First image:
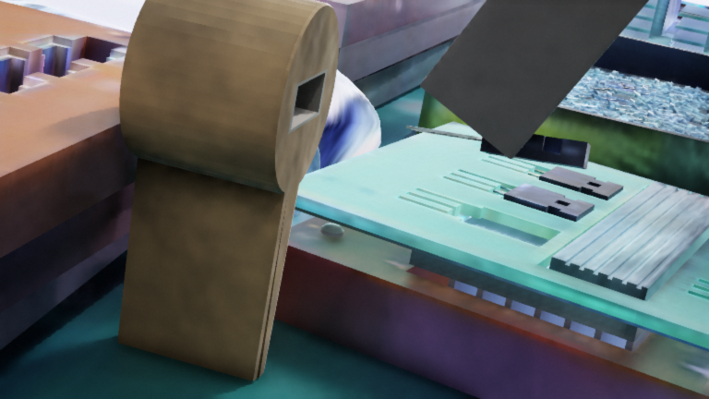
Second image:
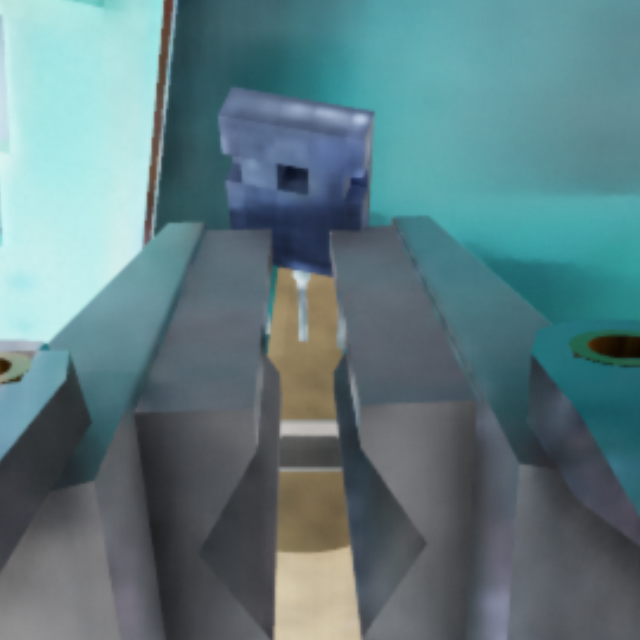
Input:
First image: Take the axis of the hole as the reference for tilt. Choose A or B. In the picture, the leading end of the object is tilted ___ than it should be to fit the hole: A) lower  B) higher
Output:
A

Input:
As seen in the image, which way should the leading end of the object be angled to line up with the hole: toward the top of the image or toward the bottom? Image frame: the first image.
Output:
top

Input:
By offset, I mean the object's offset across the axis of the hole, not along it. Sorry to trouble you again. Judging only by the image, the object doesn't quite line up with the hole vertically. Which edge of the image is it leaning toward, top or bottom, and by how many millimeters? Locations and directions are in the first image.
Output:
Bottom, 0.8 mm

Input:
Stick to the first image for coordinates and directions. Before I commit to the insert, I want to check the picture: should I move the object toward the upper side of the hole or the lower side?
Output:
Move it toward the upper side in the picture.

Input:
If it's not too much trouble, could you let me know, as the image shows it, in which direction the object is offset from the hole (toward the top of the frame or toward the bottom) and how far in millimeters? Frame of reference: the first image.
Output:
Toward the bottom of the frame, 0.8 mm
